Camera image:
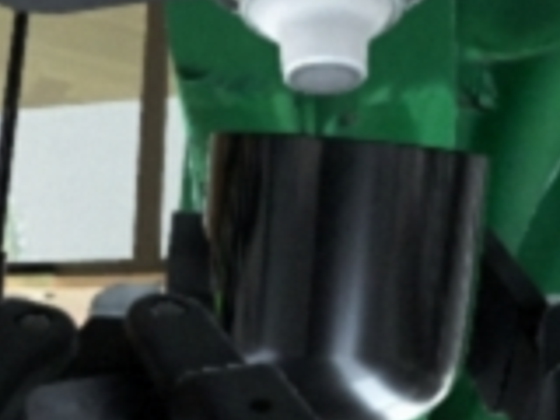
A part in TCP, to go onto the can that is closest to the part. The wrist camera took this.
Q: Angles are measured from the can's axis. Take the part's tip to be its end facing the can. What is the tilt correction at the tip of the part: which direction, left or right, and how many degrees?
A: Left, 7.1°

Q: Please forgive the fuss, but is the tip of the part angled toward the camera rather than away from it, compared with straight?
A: Yes

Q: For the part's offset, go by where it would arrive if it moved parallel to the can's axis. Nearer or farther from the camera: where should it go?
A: nearer

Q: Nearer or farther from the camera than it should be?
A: farther

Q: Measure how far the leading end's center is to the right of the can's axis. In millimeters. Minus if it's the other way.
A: 4.4

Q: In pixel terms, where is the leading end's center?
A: (350, 146)

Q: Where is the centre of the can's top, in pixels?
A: (324, 79)

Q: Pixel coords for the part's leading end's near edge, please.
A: (346, 137)

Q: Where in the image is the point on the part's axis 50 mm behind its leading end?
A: (323, 406)

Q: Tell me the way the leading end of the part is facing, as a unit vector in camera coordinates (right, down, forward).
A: [0.10, -0.99, 0.05]

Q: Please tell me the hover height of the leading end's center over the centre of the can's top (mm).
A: 10.9 mm

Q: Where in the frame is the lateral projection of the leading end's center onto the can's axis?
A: (326, 134)

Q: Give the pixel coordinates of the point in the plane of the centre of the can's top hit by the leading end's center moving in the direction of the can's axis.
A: (348, 93)
